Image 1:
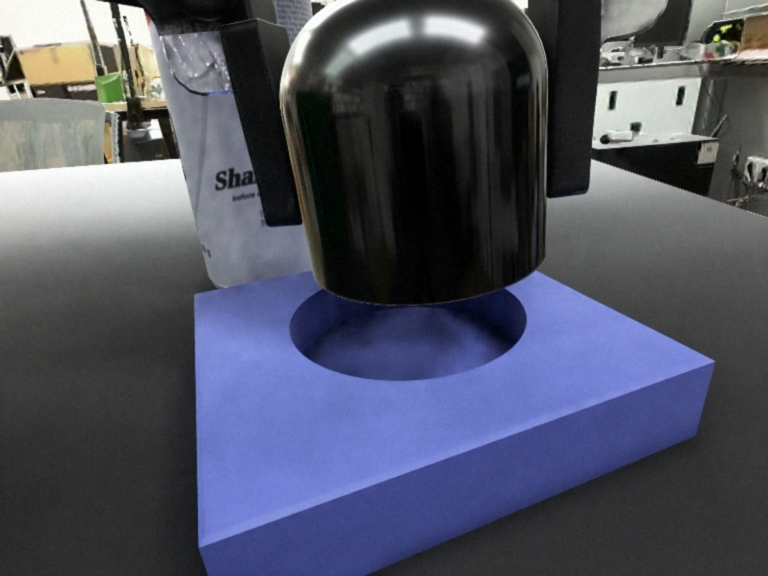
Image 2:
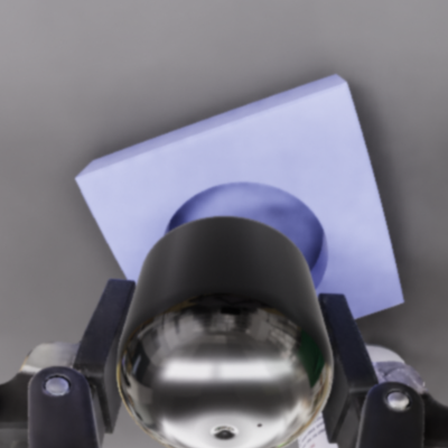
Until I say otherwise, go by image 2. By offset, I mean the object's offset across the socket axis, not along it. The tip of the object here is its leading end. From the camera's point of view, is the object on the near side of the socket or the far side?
The far side.
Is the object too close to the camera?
No.
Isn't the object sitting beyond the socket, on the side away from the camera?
Yes
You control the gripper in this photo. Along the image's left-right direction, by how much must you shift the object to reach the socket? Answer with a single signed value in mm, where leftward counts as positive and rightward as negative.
-5.2 mm
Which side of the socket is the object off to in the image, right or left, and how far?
Left, 5.2 mm
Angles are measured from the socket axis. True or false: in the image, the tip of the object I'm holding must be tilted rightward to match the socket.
True
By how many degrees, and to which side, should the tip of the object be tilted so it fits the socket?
3° to the right
